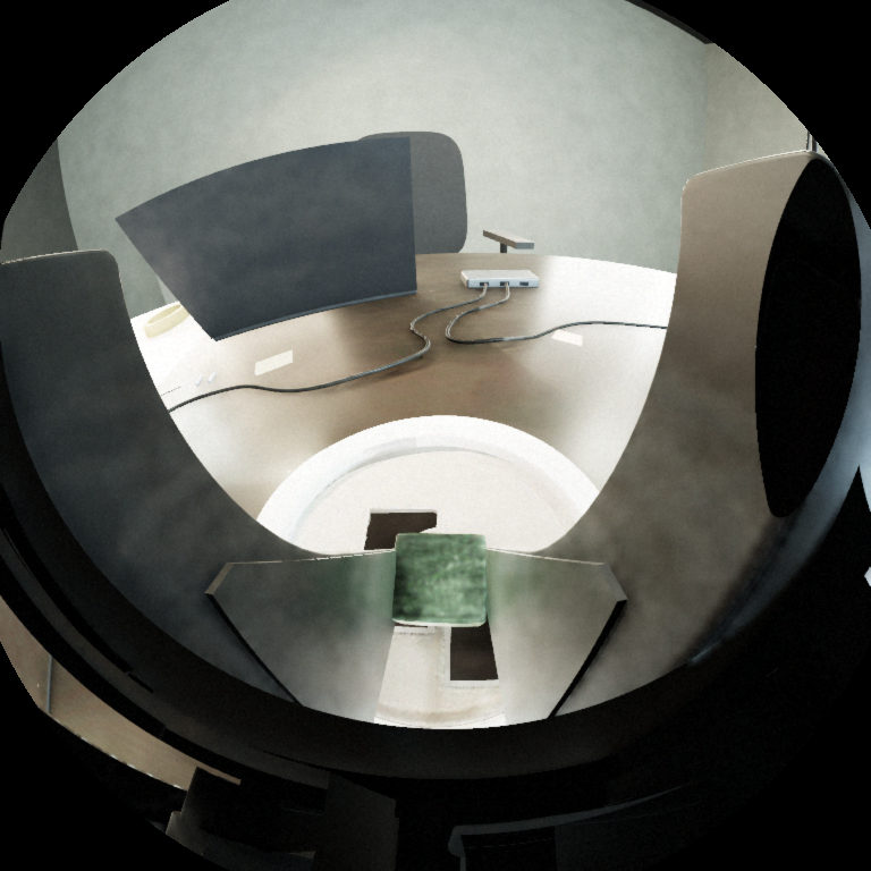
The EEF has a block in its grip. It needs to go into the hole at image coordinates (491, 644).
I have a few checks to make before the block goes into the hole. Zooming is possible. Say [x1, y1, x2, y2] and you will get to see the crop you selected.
[230, 440, 570, 780]
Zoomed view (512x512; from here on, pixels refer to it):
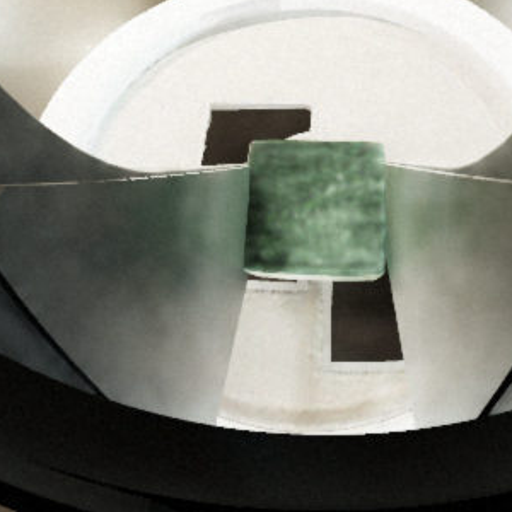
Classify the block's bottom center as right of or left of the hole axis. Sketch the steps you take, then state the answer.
Bottom at (319, 225), hole at (392, 307)
Gap along the axis ≈ 9.3 mm
Pushed straight in, it lands at (319, 236)
Its miss has a component of 70.2 px left
Scale that way ≈ 3.75 px/mm
Offset = 70.2 / 3.75 = 18.7 mm
Answer: left
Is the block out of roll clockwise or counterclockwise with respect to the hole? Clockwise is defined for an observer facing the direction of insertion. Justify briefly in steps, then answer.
Across its bottom, its midline runs from (262, 223) to (376, 226)
Matched to the hole, that would run from (262, 226) to (376, 223)
So it's rolled about 3° clockwise
Answer: clockwise
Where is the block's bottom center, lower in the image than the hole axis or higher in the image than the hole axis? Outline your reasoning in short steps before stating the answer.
Bottom at (319, 225), hole at (392, 307)
Gap along the axis ≈ 9.3 mm
Pushed straight in, it lands at (319, 236)
Its miss has a component of 74.1 px up in the image
Scale that way ≈ 3.46 px/mm
Offset = 74.1 / 3.46 = 21.4 mm
Answer: higher
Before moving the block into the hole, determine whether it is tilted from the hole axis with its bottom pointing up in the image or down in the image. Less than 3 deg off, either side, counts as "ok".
up
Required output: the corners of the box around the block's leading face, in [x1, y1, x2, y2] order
[258, 170, 376, 281]
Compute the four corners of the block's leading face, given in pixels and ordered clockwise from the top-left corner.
(266, 170), (376, 173), (376, 281), (258, 277)
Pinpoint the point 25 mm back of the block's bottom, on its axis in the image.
(315, 209)
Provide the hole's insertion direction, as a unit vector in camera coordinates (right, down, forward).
[0.03, 0.72, 0.69]
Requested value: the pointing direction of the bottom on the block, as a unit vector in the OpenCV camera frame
[0.06, 0.57, 0.82]
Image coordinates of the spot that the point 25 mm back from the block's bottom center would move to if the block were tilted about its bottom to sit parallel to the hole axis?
(318, 188)
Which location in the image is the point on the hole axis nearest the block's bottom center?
(397, 301)
